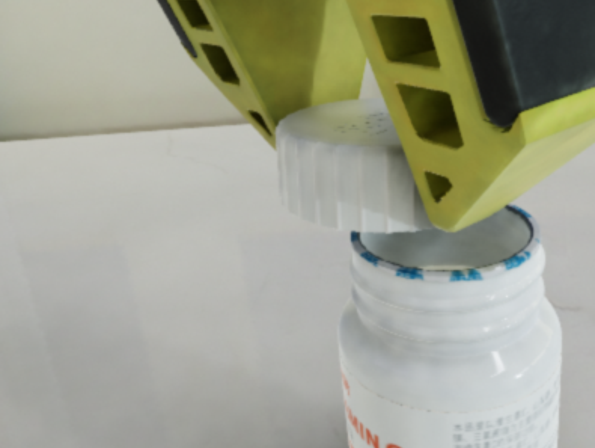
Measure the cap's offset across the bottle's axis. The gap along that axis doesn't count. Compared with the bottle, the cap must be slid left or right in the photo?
Right
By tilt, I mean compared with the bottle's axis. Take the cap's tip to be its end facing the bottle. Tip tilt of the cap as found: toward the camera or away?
As found, the tip is tilted 3° toward the camera.
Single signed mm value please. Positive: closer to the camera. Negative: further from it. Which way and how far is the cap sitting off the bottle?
-8.8
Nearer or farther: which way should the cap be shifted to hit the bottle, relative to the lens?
Nearer
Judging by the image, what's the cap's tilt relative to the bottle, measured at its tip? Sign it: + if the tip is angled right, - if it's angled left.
-2°
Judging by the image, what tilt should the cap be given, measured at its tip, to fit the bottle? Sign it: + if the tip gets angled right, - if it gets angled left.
2°
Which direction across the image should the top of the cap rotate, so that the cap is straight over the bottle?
Left
